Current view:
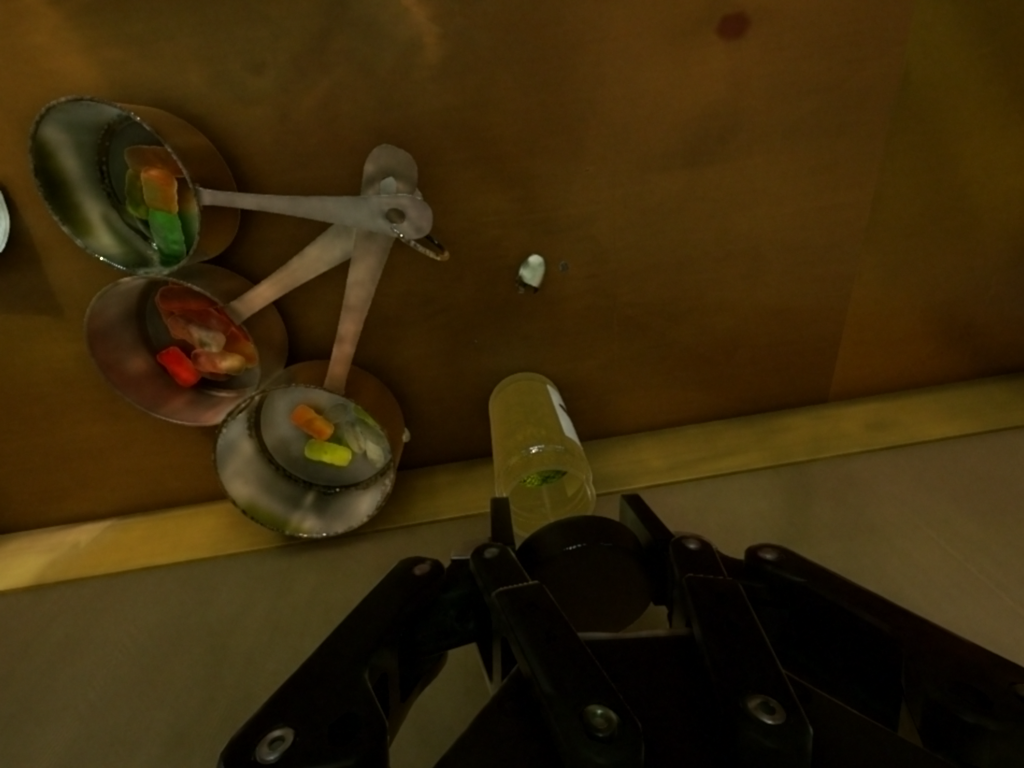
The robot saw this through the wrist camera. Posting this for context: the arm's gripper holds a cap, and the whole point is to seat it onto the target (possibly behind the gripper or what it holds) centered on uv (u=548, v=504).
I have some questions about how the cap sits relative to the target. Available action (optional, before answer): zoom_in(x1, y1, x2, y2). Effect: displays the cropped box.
zoom_in(410, 370, 690, 650)
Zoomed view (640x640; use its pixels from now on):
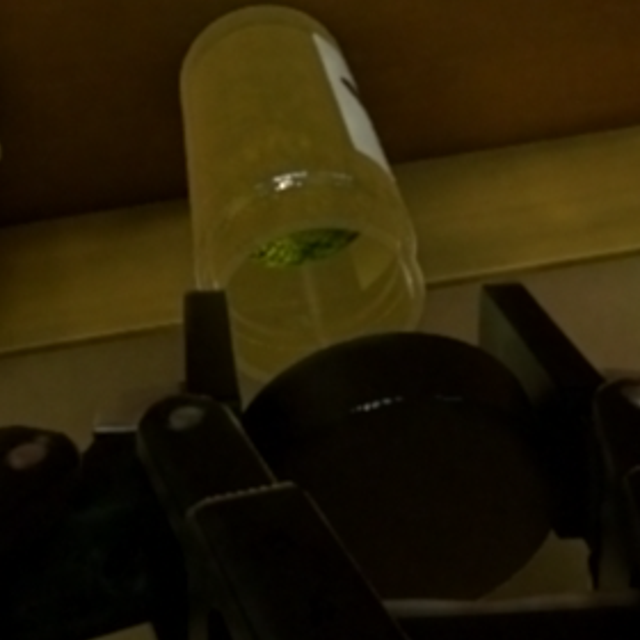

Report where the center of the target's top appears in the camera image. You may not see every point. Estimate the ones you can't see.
[317, 307]

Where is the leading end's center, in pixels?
[381, 448]

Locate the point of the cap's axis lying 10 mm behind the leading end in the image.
[398, 509]

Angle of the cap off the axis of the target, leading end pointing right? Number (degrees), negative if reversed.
0

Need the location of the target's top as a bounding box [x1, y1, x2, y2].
[208, 217, 425, 388]

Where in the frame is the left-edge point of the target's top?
[210, 333]

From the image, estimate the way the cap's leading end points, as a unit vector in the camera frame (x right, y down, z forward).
[-0.09, -0.43, 0.90]

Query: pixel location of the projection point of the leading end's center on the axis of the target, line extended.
[356, 469]

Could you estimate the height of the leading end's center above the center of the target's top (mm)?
34.3

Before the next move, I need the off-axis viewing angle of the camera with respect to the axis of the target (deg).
42

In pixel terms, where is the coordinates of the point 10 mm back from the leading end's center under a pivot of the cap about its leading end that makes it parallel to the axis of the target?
[397, 509]

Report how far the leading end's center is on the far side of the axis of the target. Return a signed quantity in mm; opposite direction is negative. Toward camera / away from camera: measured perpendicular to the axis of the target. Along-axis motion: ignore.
-2.9

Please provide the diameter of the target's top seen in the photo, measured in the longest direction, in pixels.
219

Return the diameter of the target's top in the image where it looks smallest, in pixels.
168

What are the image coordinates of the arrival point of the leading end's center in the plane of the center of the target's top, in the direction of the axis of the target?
[337, 289]
